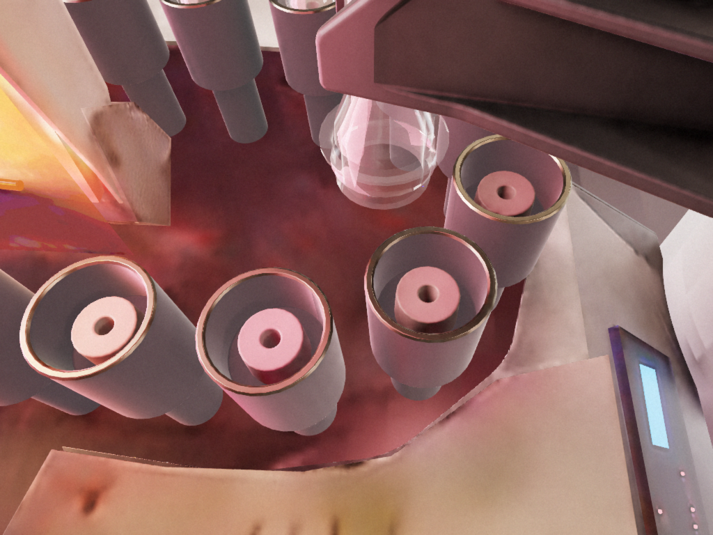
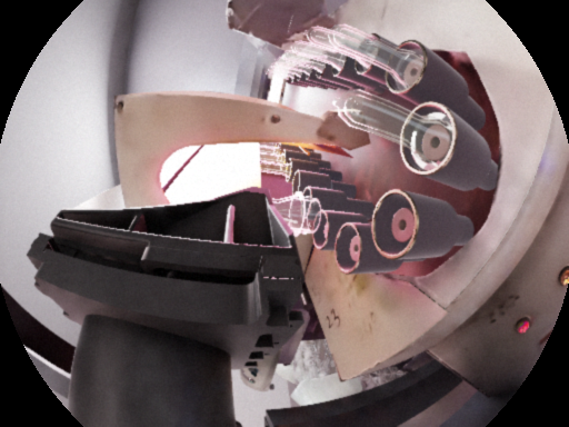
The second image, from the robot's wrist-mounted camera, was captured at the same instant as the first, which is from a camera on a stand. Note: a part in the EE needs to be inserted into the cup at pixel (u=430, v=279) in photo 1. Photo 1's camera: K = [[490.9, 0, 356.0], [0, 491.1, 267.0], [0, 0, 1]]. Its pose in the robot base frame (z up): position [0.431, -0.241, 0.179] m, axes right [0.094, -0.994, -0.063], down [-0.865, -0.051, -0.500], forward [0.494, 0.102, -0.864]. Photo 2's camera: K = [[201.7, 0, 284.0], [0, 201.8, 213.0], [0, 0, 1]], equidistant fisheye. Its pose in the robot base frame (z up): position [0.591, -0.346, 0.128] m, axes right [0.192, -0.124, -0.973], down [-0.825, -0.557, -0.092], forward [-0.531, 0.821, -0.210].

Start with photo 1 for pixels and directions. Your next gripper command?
Tilt the part's rear end 2° to the near side, pivoting on its leading end. Move the part 15 mm right and 17 mm to the near side. Then slide it straight in.
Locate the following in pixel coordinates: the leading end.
[382, 172]
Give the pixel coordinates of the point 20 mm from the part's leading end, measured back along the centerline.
[384, 112]
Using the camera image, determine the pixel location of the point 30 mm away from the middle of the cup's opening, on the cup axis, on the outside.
[438, 220]
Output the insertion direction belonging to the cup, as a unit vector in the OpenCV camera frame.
[0.06, 0.50, 0.86]
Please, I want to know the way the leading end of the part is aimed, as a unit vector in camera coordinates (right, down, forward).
[0.03, 0.53, 0.85]
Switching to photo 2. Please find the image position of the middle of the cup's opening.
[346, 248]
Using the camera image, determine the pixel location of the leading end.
[313, 215]
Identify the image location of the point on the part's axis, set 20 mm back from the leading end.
[286, 212]
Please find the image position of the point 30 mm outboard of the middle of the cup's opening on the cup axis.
[308, 247]
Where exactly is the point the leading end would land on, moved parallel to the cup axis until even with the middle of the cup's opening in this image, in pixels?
[347, 219]
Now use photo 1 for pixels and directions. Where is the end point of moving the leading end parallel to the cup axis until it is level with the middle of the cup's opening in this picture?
[384, 231]
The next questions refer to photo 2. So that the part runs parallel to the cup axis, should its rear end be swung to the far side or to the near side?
far side
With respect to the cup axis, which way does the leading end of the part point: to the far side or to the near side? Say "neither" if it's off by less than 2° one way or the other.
far side
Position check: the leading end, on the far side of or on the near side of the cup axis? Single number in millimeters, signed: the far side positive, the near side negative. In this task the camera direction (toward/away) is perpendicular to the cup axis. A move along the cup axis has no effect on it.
2
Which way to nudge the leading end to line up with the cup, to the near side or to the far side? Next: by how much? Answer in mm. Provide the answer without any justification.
near side, 2 mm
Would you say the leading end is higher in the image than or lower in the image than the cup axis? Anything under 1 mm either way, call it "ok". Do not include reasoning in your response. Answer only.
higher
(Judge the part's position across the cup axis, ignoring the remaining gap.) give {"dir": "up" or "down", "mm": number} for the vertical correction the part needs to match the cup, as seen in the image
{"dir": "down", "mm": 22}
